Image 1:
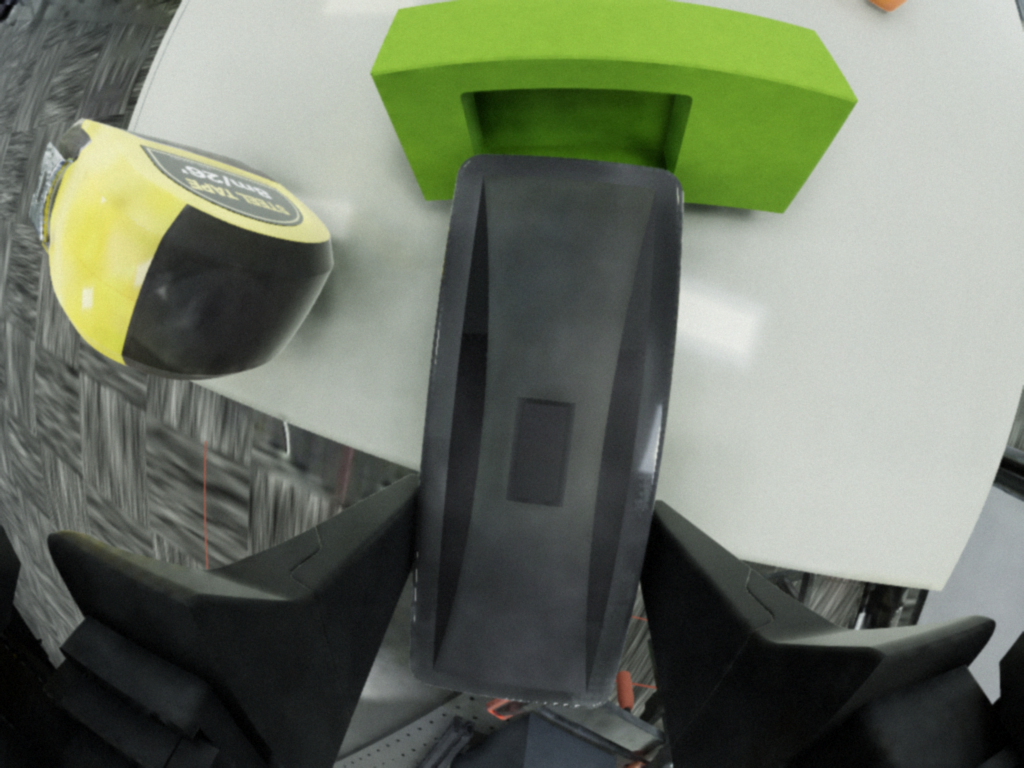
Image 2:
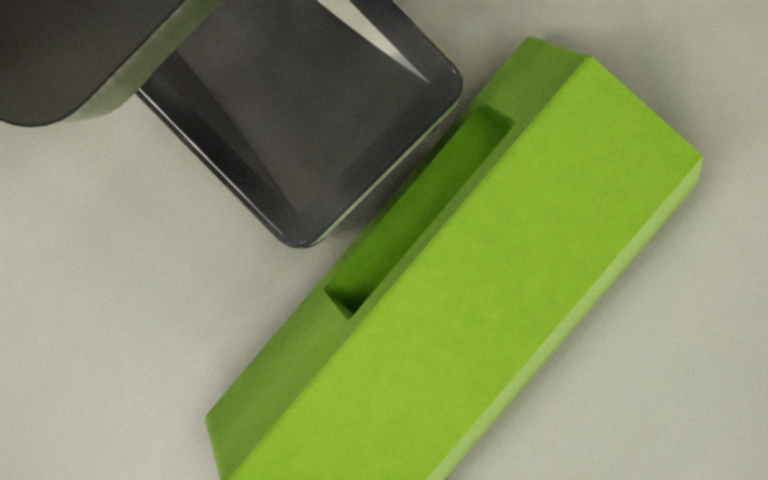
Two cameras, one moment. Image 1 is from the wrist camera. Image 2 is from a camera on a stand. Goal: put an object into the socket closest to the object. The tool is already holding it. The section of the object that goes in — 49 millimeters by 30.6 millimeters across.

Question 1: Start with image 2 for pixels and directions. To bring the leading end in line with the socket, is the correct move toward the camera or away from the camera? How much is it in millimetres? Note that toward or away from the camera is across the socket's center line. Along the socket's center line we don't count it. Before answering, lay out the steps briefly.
Image 2: leading end at [386, 175], socket at [416, 208]
Image 1: leading end at [573, 184], socket at [577, 139]
Let g be the gap along the axis, d the offset away from image 2's camera, and s the offset downward in image 2
s ≈ -1.2 mm
In image 2 it looks 8.9 mm out along the axis: 0.97 g + 0.25 d = 8.9
In image 1 it looks 11.2 mm out along the axis: 0.71 g + 0.71 d + 0.03 s = 11.2
Solving: g = 6.9 mm, d = 9.0 mm
So: toward, 9.0 mm
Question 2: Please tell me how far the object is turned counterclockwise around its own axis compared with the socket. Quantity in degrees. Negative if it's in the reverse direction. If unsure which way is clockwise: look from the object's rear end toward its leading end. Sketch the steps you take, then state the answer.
Across its leading end, its midline runs from [305, 254] to [466, 96]
Matched to the socket, that would run from [305, 254] to [466, 96]
So it's rolled about 0°
So: 0
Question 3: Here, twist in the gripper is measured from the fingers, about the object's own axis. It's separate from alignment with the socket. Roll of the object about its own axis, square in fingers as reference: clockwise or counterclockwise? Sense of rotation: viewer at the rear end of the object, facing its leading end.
counterclockwise
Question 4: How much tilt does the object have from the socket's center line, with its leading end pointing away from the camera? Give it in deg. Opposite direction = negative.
-14
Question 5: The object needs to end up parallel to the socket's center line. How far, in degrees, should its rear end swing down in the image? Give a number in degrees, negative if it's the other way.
5
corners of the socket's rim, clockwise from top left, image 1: [458, 92], [697, 96], [670, 185], [480, 182]
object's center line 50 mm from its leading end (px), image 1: [552, 392]
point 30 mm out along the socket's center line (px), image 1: [581, 245]
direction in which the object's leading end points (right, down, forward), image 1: [0.11, -0.99, -0.02]
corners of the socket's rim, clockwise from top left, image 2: [481, 102], [517, 121], [345, 324], [323, 288]
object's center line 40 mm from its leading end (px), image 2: [245, 32]
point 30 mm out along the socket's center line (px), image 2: [300, 111]
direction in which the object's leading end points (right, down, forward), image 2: [0.70, 0.71, 0.00]
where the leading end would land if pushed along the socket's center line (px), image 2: [411, 197]
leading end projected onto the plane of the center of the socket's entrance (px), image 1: [572, 163]
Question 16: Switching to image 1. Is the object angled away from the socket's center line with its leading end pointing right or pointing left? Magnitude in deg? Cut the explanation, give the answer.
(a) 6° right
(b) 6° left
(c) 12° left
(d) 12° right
a
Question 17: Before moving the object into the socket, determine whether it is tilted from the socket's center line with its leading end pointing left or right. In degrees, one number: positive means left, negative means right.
-6
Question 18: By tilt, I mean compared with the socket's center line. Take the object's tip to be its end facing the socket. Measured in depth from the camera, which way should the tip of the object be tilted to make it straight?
Away from the camera
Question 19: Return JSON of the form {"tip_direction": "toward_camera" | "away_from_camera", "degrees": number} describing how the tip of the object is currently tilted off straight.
{"tip_direction": "toward_camera", "degrees": 14}
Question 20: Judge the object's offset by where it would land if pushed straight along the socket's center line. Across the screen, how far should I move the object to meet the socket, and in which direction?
1.5 mm to the right
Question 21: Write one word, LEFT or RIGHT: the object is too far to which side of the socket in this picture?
LEFT
